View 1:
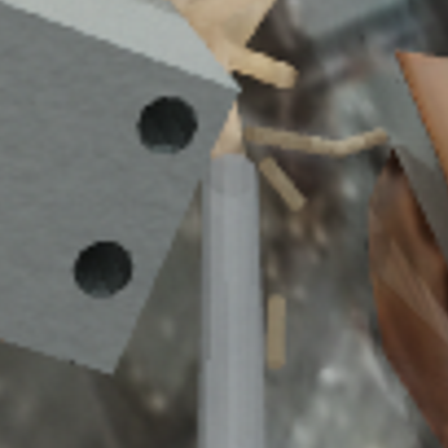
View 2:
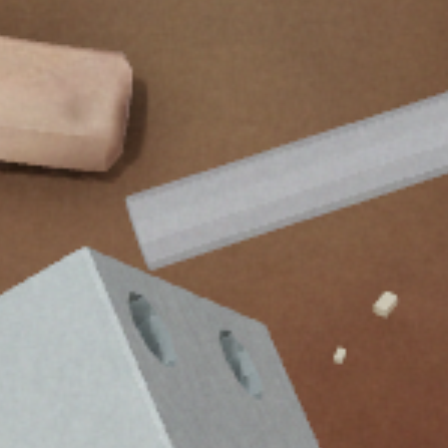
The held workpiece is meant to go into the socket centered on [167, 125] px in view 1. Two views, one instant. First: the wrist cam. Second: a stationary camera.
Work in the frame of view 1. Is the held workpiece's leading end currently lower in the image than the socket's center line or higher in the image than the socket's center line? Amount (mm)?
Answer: 7 mm lower
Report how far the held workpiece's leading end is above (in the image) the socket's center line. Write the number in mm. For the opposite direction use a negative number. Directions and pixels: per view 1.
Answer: -7
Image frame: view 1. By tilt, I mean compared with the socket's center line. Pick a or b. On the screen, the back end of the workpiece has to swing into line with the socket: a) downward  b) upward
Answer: b
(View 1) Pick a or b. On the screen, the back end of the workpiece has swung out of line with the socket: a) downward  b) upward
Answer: a
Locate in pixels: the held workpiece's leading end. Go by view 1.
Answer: (230, 174)
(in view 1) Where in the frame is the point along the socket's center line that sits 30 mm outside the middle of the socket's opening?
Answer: (219, 209)
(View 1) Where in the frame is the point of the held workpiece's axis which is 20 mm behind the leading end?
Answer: (231, 271)
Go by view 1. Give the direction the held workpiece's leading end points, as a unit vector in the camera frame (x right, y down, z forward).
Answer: [-0.03, -0.46, 0.89]
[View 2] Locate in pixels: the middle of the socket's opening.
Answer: (152, 329)
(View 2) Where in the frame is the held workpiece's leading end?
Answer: (136, 234)
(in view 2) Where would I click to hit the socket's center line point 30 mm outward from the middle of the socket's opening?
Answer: (434, 169)
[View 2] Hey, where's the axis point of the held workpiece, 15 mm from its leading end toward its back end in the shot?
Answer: (289, 184)
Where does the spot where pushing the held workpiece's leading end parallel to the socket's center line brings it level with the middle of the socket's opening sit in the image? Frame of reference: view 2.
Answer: (125, 240)
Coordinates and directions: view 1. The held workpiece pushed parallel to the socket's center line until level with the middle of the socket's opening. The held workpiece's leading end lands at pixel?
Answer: (228, 171)
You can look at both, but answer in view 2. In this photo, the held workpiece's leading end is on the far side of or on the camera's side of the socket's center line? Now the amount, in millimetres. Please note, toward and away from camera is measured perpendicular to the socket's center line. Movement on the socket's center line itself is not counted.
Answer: 6 mm to the far side
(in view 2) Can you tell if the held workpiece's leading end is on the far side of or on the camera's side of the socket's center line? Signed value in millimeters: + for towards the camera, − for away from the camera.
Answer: -6
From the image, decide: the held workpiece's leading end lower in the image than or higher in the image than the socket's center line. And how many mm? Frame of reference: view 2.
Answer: 8 mm higher
